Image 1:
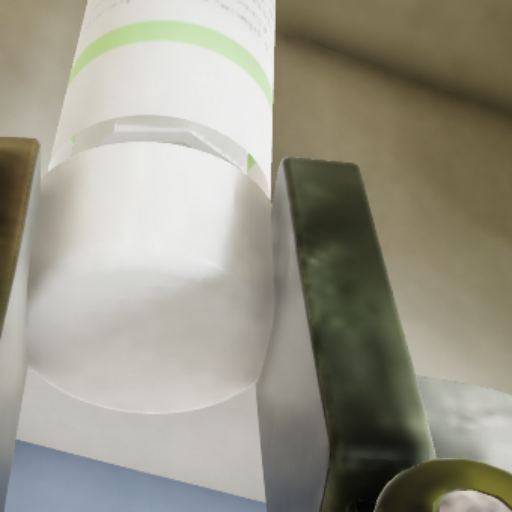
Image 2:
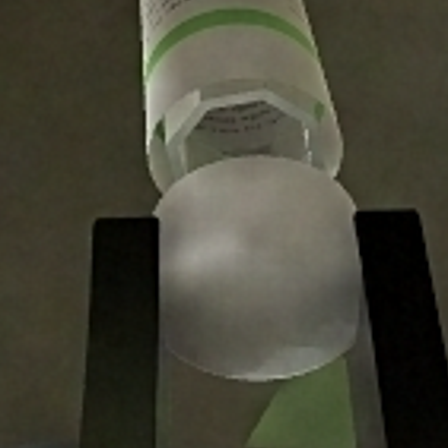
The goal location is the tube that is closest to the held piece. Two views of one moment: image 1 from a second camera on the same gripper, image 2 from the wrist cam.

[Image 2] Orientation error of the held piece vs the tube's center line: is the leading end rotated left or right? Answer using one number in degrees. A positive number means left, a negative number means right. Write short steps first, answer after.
Leading end at (254, 233)
10 mm back along its center line: (260, 293)
If it were straight, that would be at (263, 293)
The difference has a component of 2.6 px left
At about 8.98 px/mm, that's 2.6 / 8.98 = 0.3 mm
Its rear end leans asin(0.3 / 10) = 2° that way, so its leading end points right
=> -2
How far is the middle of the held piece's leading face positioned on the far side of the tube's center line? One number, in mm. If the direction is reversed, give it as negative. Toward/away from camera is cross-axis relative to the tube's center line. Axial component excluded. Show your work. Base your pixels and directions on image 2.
Image 2: leading end at (254, 233), tube at (246, 156)
Image 1: leading end at (152, 230), tube at (157, 196)
Let g be the gap along the axis, d the offset away from image 2's camera, and s the offset to the right in image 2
s ≈ -0.2 mm
In image 2 it looks 9.1 mm out along the axis: 0.62 g + 0.79 d = 9.1
In image 1 it looks 3.4 mm out along the axis: 0.71 g - 0.7 d + 0.07 s = 3.4
Solving: g = 9.1 mm, d = 4.4 mm
=> 4.4
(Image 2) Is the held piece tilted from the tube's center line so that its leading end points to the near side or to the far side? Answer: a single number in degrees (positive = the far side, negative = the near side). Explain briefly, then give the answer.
Leading end at (254, 233)
10 mm back along its center line: (260, 293)
If it were straight, that would be at (263, 293)
The difference has a component of 0.0 px to the far side
At about 6.17 px/mm, that's 0.0 / 6.17 = 0.0 mm
Its rear end leans asin(0.0 / 10) = 0° that way
=> 0
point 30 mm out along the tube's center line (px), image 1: (131, 439)
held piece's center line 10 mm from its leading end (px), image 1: (146, 310)
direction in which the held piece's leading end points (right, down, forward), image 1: [0.04, -0.70, 0.71]
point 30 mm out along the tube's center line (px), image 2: (272, 339)
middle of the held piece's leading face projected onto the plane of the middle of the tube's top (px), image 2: (248, 184)
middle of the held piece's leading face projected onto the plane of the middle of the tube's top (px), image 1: (159, 166)
